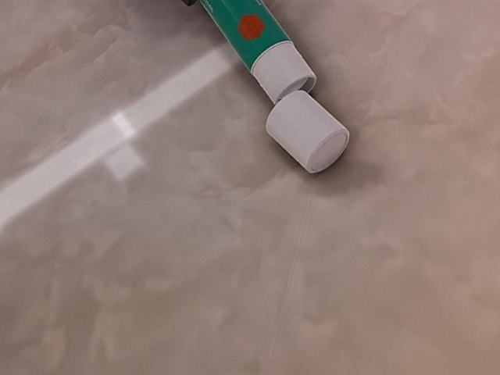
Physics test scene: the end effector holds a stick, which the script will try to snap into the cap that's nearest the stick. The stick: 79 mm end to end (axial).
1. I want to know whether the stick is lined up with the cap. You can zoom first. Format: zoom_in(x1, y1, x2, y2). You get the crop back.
zoom_in(170, 0, 390, 220)
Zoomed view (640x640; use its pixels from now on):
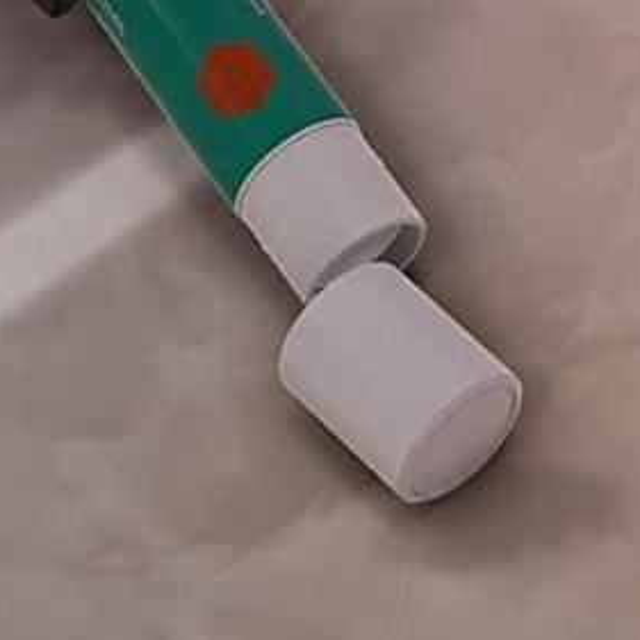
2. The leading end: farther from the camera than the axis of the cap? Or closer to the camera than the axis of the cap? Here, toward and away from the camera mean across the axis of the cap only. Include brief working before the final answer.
Leading end at (367, 268), cap at (341, 328)
Gap along the axis ≈ 5.7 mm
Pushed straight in, it lands at (397, 295)
Its miss has a component of 19.1 px farther from the camera
Scale that way ≈ 3.94 px/mm
Offset = 19.1 / 3.94 = 4.8 mm
Answer: Farther
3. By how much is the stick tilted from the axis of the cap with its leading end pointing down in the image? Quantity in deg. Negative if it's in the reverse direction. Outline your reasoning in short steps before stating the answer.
Leading end at (367, 268)
30 mm back along its center line: (240, 92)
If it were straight, that would be at (221, 136)
The difference has a component of 44.4 px up in the image
At about 7.78 px/mm, that's 44.4 / 7.78 = 5.7 mm
Its rear end leans asin(5.7 / 30) = 11° that way, so its leading end points down in the image
Answer: 11
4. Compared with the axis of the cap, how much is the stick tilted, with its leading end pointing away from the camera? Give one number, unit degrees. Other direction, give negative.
8
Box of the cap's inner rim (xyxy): [281, 266, 399, 388]
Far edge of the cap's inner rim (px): (368, 351)
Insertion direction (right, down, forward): [0.61, 0.66, -0.44]
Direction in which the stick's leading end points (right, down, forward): [0.53, 0.80, -0.28]
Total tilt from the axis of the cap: 14 degrees
